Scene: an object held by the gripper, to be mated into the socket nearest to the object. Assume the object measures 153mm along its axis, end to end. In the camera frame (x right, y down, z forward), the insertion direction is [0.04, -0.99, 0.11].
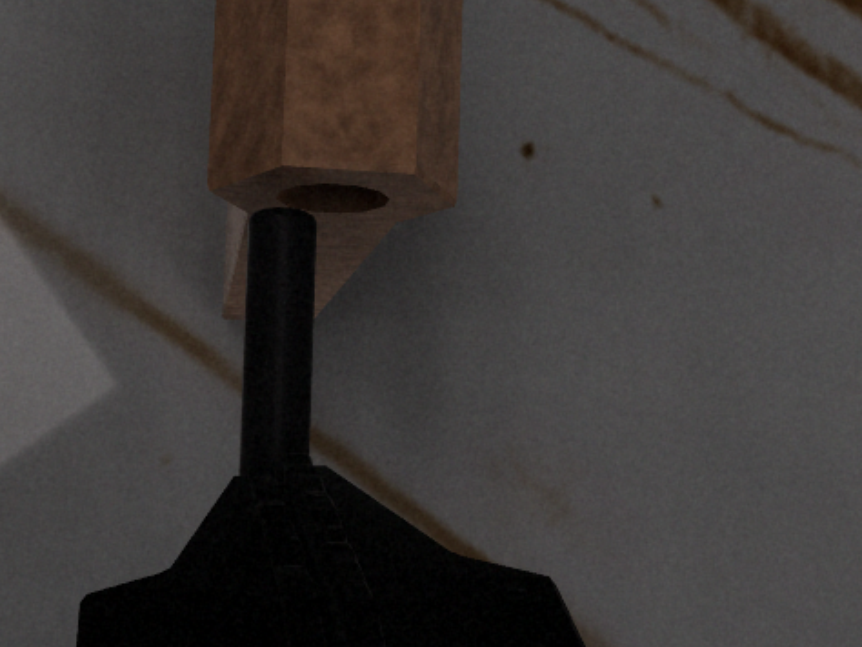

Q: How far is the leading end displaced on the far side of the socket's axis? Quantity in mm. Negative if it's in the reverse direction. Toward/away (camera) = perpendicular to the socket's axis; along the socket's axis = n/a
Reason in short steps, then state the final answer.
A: Leading end at [282, 213], socket at [332, 199]
Gap along the axis ≈ 2.2 mm
Pushed straight in, it lands at [283, 187]
Its miss has a component of 9.6 px to the near side
Scale that way ≈ 3.13 px/mm
Offset = 9.6 / 3.13 = 3.1 mm
So: -3.1
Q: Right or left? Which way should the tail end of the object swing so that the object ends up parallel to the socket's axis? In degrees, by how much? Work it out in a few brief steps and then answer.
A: Leading end at [282, 213]
10 mm back along its center line: [278, 331]
If it were straight, that would be at [277, 331]
The difference has a component of 0.7 px right
At about 12.12 px/mm, that's 0.7 / 12.12 = 0.1 mm
Its tail end leans asin(0.1 / 10) = 1° that way, so its leading end points left
So: Left, 1°
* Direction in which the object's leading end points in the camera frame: [0.04, -0.99, 0.10]
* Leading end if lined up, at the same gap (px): [331, 223]
